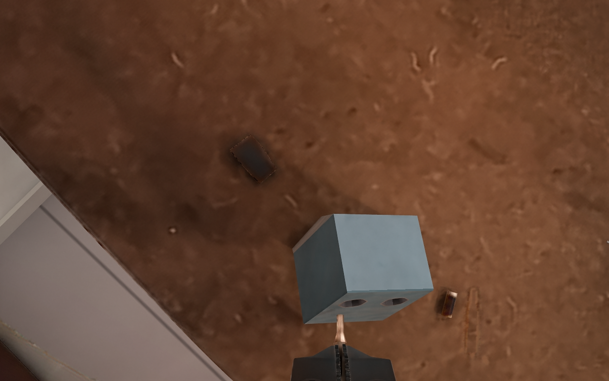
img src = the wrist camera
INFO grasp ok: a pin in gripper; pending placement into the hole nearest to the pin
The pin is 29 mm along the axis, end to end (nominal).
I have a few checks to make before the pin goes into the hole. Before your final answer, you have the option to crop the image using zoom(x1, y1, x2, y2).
zoom(270, 280, 370, 380)
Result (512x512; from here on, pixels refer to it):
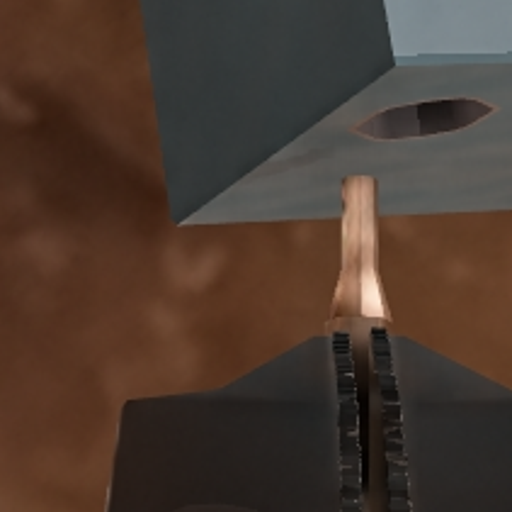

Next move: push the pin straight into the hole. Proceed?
Not yet. Tilt the pin's rear end 9 degrees right, pivoting on its leading end. Shift the pin 4.9 mm right and 2.5 mm to the near side. Then guide it straight in.

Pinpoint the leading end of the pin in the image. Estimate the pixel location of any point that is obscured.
(359, 179)

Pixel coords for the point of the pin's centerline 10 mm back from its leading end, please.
(359, 330)

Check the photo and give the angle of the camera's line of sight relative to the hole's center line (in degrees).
76 degrees

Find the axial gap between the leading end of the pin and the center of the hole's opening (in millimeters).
2.7 mm

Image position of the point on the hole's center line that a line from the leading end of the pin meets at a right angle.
(431, 158)

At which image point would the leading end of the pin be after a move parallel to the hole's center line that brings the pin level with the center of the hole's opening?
(353, 140)

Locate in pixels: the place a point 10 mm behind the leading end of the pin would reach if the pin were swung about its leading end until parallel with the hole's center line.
(384, 329)

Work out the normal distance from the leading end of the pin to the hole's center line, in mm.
5.5 mm
